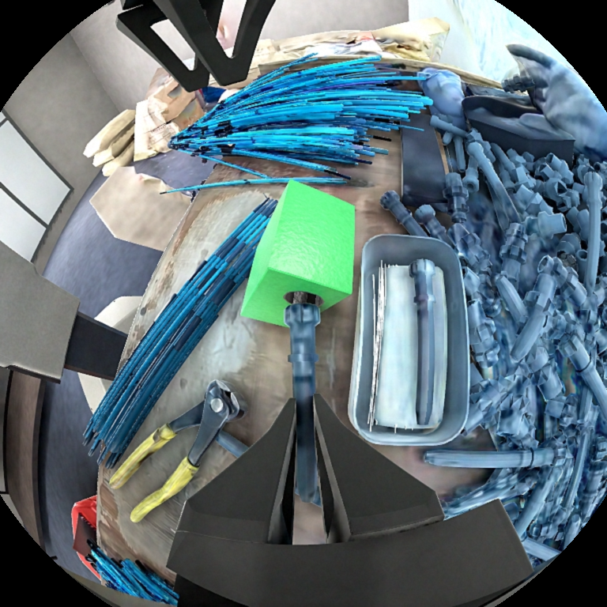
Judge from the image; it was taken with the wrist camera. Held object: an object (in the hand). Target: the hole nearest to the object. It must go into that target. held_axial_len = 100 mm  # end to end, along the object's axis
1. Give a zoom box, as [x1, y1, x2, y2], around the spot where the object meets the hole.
[220, 270, 390, 440]
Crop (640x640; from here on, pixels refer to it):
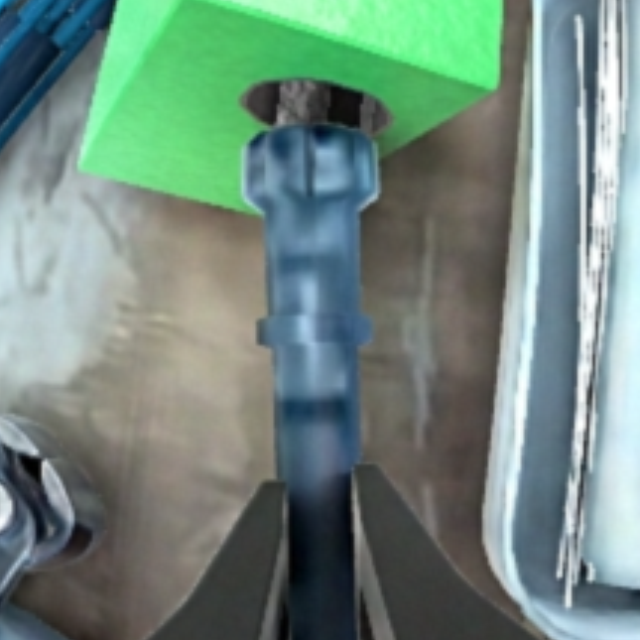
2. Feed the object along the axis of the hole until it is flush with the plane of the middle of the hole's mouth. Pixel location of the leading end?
(311, 122)
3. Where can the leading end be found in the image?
(309, 137)
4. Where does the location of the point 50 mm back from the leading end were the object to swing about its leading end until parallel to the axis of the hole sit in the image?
(254, 521)
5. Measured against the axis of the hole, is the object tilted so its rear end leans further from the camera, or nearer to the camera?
Further
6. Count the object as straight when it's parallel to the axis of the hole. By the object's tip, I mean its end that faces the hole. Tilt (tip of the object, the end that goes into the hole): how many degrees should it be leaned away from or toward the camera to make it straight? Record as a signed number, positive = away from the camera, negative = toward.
5°
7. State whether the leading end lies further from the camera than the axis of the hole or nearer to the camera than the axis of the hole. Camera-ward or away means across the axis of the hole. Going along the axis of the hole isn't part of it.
Further
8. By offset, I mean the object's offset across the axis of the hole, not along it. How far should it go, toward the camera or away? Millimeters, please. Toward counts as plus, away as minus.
+4.0 mm
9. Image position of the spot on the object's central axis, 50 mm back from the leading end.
(320, 521)
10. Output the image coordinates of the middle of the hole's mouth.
(316, 111)
